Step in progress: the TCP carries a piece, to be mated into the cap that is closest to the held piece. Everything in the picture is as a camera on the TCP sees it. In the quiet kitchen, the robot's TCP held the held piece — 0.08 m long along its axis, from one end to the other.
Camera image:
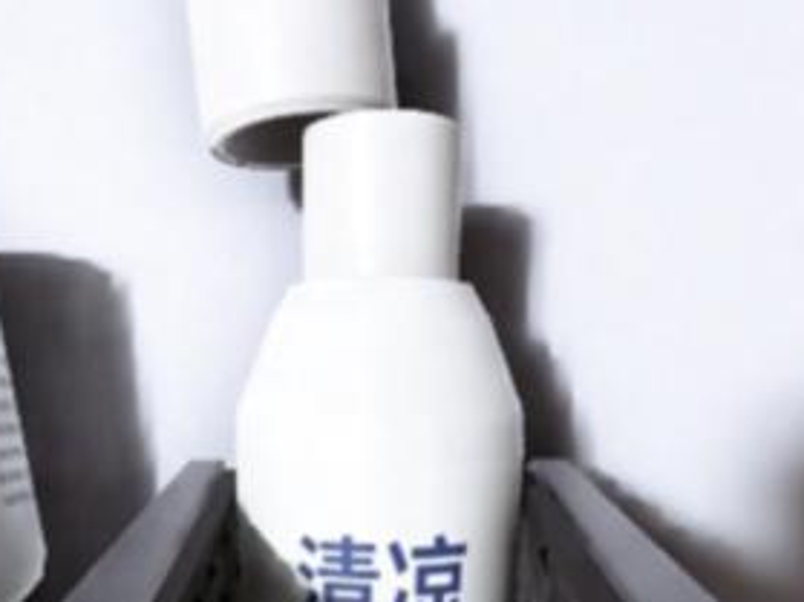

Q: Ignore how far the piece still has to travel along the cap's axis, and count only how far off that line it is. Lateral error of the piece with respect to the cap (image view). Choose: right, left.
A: Right
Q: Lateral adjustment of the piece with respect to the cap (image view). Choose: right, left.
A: Left
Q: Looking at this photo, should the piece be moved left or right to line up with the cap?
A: It should be moved left.
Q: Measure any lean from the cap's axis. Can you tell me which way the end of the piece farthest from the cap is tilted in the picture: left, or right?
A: Left
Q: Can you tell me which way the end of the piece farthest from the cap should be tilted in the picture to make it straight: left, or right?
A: Right
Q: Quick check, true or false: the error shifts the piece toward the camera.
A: True
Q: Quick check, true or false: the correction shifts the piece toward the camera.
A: False
